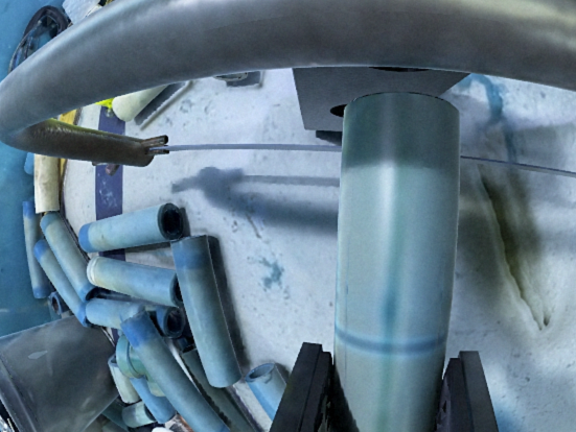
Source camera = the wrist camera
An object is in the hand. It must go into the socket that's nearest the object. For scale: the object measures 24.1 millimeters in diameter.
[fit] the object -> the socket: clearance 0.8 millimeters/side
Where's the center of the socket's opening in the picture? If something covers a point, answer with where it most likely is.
[401, 50]
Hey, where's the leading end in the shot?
[402, 112]
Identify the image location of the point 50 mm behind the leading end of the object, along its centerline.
[390, 347]
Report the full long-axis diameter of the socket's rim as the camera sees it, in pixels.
118 px
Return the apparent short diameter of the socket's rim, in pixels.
50 px
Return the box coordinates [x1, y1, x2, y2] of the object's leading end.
[344, 90, 459, 128]
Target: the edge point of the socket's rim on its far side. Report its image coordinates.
[401, 71]
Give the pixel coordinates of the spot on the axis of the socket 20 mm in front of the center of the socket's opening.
[399, 137]
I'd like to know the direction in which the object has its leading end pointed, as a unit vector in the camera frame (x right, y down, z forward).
[0.05, -1.00, -0.03]
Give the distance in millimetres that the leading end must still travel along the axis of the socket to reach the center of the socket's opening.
15 mm
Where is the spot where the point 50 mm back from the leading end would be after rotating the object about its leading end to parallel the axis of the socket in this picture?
[390, 339]
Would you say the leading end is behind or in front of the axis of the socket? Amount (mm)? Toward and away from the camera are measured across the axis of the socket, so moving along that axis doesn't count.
0 mm
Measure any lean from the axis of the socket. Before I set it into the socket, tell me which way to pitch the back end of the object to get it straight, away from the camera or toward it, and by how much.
Away from the camera by 5°
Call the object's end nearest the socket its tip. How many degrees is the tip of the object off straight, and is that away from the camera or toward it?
5°, away from the camera
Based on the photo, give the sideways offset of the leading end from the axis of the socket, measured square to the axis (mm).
0 mm
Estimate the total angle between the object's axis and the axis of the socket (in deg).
5°
